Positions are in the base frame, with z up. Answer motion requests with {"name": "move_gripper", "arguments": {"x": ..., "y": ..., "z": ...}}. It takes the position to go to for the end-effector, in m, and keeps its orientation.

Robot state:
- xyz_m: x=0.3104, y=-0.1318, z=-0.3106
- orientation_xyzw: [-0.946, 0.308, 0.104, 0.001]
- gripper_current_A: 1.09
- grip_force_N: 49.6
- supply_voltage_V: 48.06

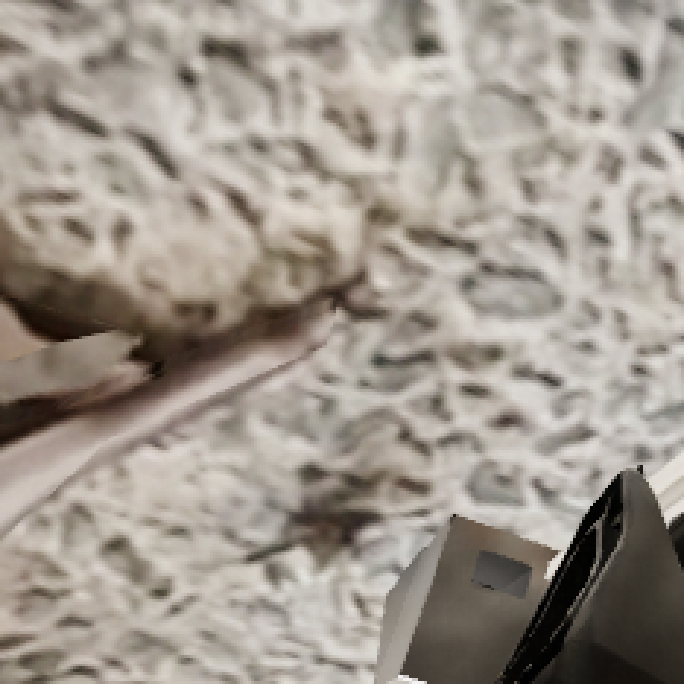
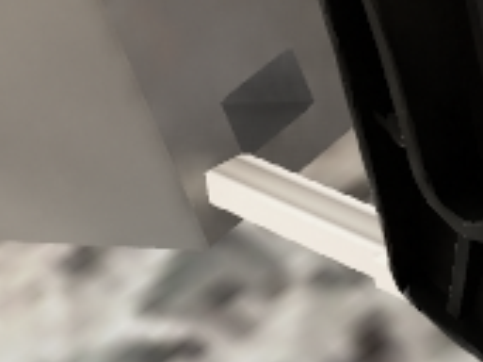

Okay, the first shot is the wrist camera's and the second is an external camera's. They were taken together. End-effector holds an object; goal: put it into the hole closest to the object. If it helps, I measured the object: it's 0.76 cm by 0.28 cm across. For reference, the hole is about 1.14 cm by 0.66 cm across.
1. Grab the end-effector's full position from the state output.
x=0.3104, y=-0.1318, z=-0.3106
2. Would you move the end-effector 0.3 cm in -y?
{"name": "move_gripper", "arguments": {"x": 0.3104, "y": -0.1348, "z": -0.3106}}
